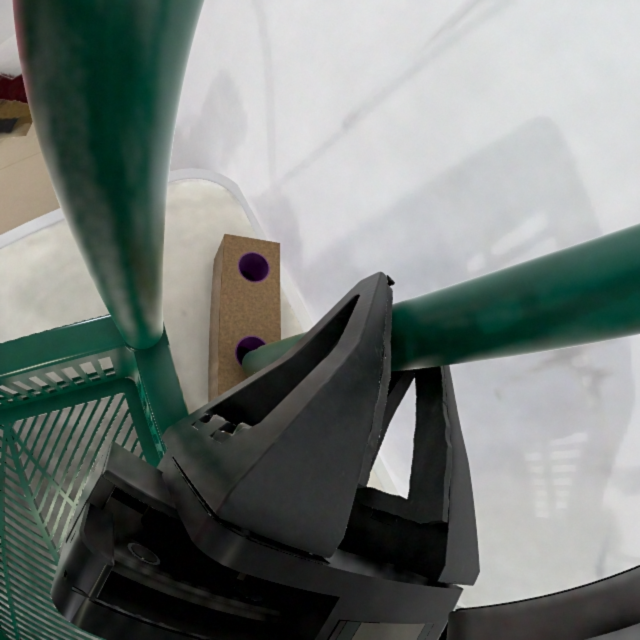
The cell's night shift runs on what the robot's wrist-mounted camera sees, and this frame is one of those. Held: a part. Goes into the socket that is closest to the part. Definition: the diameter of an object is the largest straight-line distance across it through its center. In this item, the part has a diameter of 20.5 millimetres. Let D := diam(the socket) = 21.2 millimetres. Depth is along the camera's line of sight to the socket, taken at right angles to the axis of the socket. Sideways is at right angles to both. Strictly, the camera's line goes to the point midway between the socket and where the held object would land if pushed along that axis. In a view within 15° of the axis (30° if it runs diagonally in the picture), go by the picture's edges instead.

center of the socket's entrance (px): (252, 353)
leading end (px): (255, 365)
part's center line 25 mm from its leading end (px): (271, 362)
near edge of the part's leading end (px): (243, 372)
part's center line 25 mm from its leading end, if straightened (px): (268, 358)
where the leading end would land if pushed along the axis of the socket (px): (254, 365)

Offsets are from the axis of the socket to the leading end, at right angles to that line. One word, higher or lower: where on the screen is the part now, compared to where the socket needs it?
lower

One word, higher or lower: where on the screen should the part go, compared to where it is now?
higher

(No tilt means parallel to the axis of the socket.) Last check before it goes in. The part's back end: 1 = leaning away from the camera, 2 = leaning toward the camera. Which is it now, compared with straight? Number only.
1

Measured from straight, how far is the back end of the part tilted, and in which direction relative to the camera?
1.7°, away from the camera
